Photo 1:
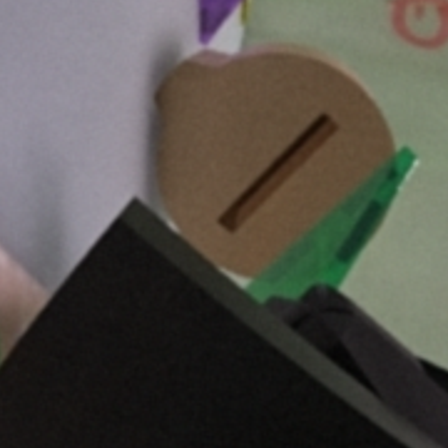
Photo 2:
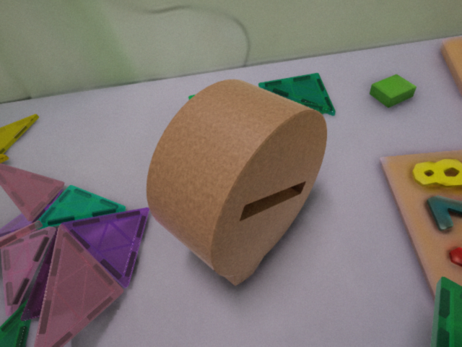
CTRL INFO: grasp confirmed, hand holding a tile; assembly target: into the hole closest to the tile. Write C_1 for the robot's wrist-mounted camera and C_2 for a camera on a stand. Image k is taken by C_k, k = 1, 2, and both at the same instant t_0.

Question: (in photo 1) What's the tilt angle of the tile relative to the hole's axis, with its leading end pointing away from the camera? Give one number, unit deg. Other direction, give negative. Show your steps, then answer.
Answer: Leading end at [325, 225]
30 mm back along its center line: [325, 275]
If it were straight, that would be at [329, 271]
The difference has a component of 4.2 px further from the camera
At about 3.33 px/mm, that's 4.2 / 3.33 = 1.3 mm
Its back end leans asin(1.3 / 30) = 2° that way, so its leading end points nearer to the camera
Answer: -2
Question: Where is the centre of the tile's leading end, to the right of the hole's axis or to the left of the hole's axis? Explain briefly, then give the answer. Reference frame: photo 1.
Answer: Leading end at [325, 225], hole at [275, 175]
Gap along the axis ≈ 95.5 mm
Pushed straight in, it lands at [318, 144]
Its miss has a component of 41.7 px to the right
Scale that way ≈ 2.09 px/mm
Offset = 41.7 / 2.09 = 20.0 mm
Answer: Right
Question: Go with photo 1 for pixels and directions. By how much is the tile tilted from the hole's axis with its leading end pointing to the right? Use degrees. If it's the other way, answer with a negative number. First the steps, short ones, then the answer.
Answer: Leading end at [325, 225]
30 mm back along its center line: [325, 275]
If it were straight, that would be at [329, 271]
The difference has a component of 4.1 px to the left
At about 3.78 px/mm, that's 4.1 / 3.78 = 1.1 mm
Its back end leans asin(1.1 / 30) = 2° that way, so its leading end points to the right
Answer: 2
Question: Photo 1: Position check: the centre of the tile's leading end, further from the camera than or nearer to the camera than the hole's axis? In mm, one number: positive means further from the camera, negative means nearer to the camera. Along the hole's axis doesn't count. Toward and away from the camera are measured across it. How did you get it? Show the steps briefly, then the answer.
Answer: Photo 1: leading end at [325, 225], hole at [275, 175]
Photo 2: leading end at [435, 316], hole at [277, 198]
Let g be the gap along the axis, d the offset away from photo 1's camera, and s the offset to the right in photo 1
s ≈ 19.9 mm
In photo 1 it looks 13.0 mm out along the axis: 0.32 g + 0.94 d - 0.11 s = 13.0
In photo 2 it looks 80.9 mm out along the axis: 0.94 g + 0.13 d - 0.32 s = 80.9
Solving: g = 95.1 mm, d = -16.2 mm
Answer: -16.2
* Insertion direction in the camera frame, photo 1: [-0.03, -0.40, 0.92]
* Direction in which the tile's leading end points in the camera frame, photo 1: [0.01, -0.43, 0.90]
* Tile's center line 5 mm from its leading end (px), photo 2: [448, 324]
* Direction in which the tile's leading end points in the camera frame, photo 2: [-0.77, -0.45, 0.46]
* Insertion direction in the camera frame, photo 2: [-0.74, -0.45, 0.50]
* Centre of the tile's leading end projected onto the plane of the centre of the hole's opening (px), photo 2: [257, 201]
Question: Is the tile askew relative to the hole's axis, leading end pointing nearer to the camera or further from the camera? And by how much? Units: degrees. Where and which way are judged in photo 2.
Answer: 3° nearer
